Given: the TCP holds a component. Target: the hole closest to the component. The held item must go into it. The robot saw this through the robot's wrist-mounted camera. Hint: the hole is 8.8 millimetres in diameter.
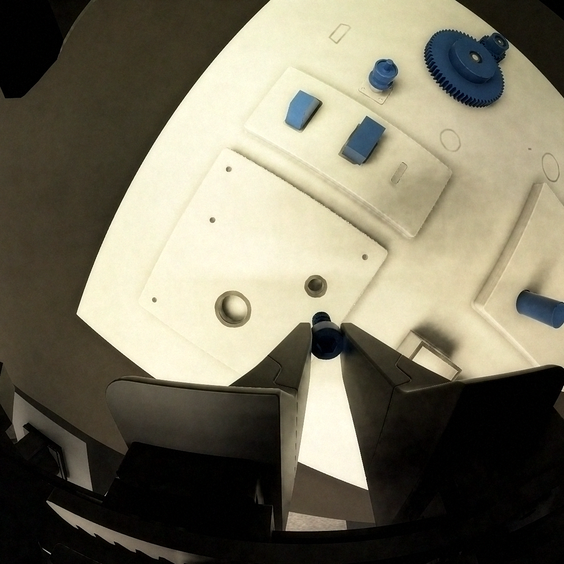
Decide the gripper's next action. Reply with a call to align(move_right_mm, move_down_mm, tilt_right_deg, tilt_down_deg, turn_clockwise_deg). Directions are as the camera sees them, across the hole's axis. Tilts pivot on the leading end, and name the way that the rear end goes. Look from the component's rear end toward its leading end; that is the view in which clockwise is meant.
align(-0.9, -9.6, -1, -2, 0)
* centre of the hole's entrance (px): (315, 286)
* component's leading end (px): (321, 319)
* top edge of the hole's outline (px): (316, 278)
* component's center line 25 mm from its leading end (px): (326, 340)
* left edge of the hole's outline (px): (307, 286)
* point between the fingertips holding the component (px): (321, 335)
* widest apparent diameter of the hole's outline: 16 px
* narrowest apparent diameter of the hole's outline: 16 px
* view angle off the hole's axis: 10°

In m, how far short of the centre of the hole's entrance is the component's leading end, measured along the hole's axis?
Unclear from nearly end-on: about 0.0290 to 0.0460 m. A side view would help.
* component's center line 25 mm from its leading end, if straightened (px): (325, 339)
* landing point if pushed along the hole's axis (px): (317, 303)
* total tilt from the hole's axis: 2°
